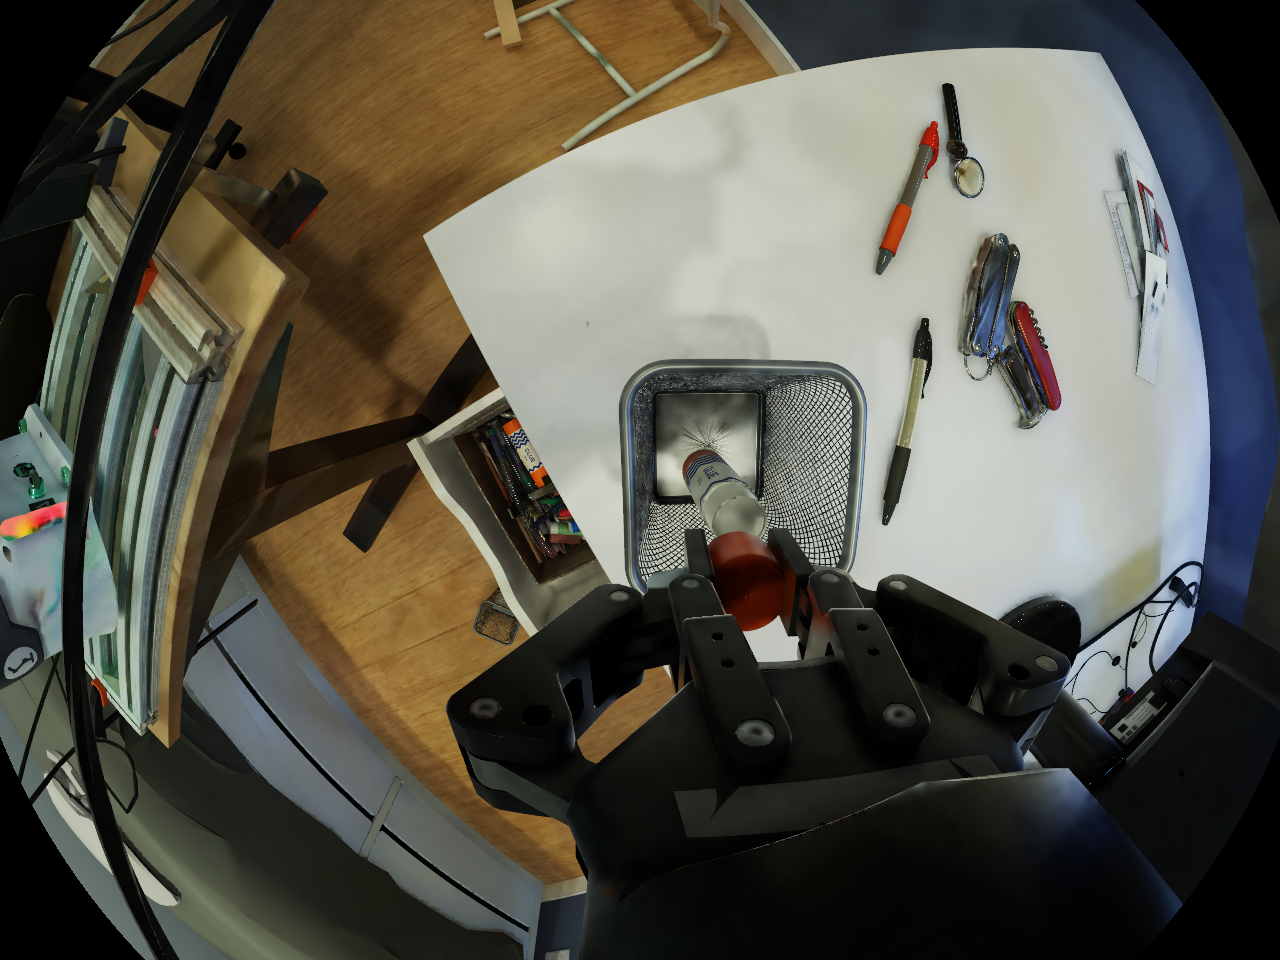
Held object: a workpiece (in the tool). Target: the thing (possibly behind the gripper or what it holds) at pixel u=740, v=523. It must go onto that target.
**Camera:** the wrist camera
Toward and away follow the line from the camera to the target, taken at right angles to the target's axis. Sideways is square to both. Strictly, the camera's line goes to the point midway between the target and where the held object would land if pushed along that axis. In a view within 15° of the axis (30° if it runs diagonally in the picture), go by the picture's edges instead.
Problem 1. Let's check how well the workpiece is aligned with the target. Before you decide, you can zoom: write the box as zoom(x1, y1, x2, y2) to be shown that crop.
zoom(630, 440, 800, 610)
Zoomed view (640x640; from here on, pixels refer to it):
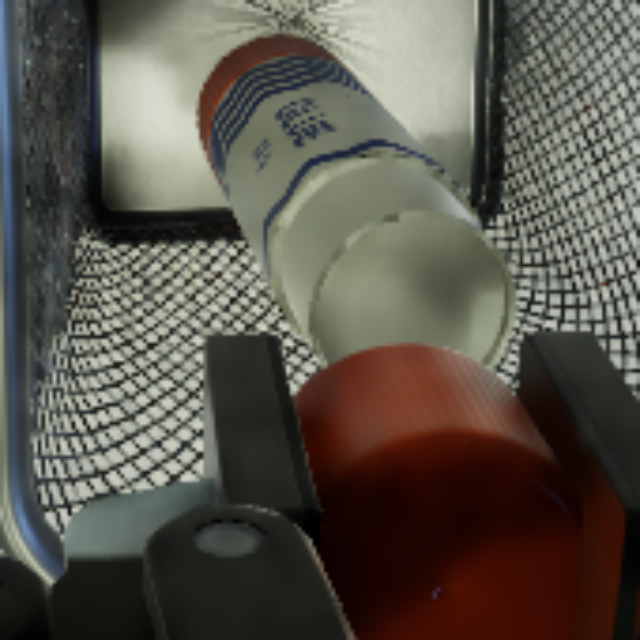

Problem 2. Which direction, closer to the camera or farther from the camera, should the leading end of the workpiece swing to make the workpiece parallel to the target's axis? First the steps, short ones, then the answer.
If it were straight, the workpiece would be seen about 27° from end-on
It's seen about 24° from end-on
Its back end leans 27 - 24 = 3° closer to the camera, so its leading end points farther from the camera
So: Closer

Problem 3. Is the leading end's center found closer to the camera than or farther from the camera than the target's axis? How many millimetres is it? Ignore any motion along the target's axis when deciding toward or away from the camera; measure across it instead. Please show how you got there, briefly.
Leading end at (398,478), target at (414,313)
Gap along the axis ≈ 28.9 mm
Pushed straight on, it lands at (343,371)
Its miss has a component of 12.6 px farther from the camera
Scale that way ≈ 8.38 px/mm
Offset = 12.6 / 8.38 = 1.5 mm
So: 1.5 mm farther

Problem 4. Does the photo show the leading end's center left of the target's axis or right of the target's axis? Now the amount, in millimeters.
9.8 mm left
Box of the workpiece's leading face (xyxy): [256, 341, 536, 606]
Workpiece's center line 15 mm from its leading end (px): (425,541)
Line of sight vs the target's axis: 23 degrees
